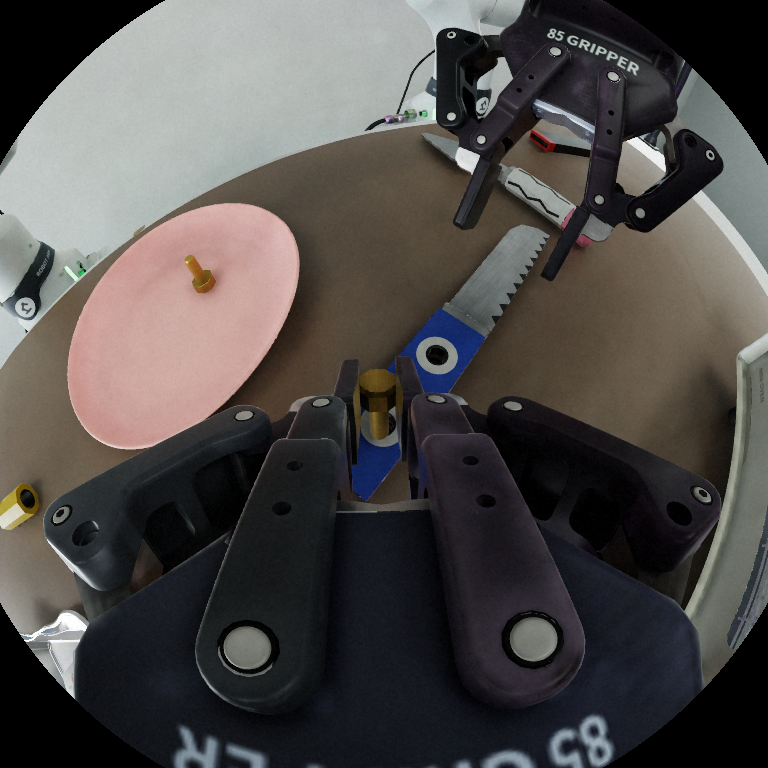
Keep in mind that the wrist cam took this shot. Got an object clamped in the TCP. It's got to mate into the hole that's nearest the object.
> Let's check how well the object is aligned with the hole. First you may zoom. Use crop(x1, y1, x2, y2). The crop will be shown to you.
crop(320, 380, 430, 490)
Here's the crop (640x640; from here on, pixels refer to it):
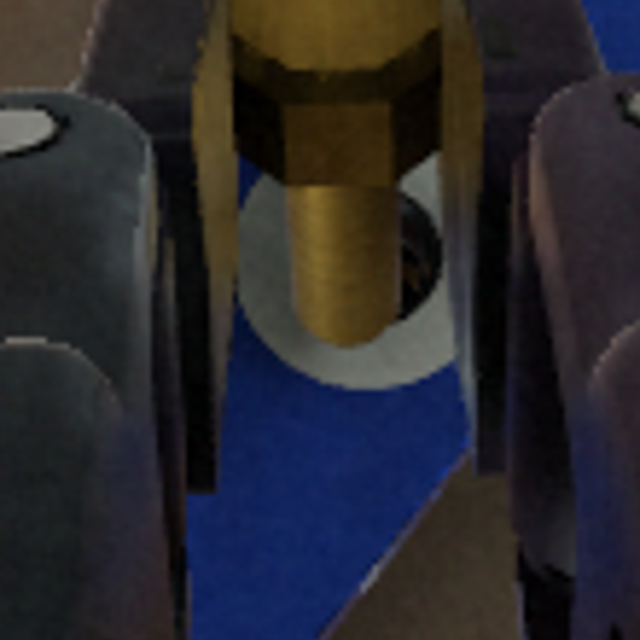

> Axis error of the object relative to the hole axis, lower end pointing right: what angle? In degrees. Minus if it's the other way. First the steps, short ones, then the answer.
Lower end at [347, 317]
20 mm back along its center line: [339, 124]
If it were straight, that would be at [348, 252]
The difference has a component of 9.1 px left
At about 15.25 px/mm, that's 9.1 / 15.25 = 0.6 mm
Its top leans asin(0.6 / 20) = 2° that way, so its lower end points right
So: 2

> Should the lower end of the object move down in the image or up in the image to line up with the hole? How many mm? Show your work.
Lower end at [347, 317], hole at [367, 254]
Gap along the axis ≈ 2.6 mm
Pushed straight in, it lands at [347, 324]
Its miss has a component of 70.2 px down in the image
Scale that way ≈ 12.64 px/mm
Offset = 70.2 / 12.64 = 5.6 mm
So: up, 5.6 mm

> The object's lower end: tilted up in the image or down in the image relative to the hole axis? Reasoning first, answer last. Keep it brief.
Lower end at [347, 317]
20 mm back along its center line: [339, 124]
If it were straight, that would be at [348, 252]
The difference has a component of 138.4 px up in the image
At about 14.61 px/mm, that's 138.4 / 14.61 = 9.5 mm
Its top leans asin(9.5 / 20) = 28° that way, so its lower end points down in the image
So: down

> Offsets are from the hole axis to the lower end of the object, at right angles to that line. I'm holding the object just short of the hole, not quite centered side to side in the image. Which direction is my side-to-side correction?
Rightward.

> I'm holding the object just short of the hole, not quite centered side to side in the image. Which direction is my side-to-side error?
Leftward.

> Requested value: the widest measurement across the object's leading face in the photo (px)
100 px

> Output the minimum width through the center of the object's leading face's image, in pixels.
75 px

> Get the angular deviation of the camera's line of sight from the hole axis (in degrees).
14°

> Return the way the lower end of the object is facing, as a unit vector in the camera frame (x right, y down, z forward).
[0.02, 0.76, 0.64]

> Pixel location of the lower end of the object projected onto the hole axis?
[367, 246]
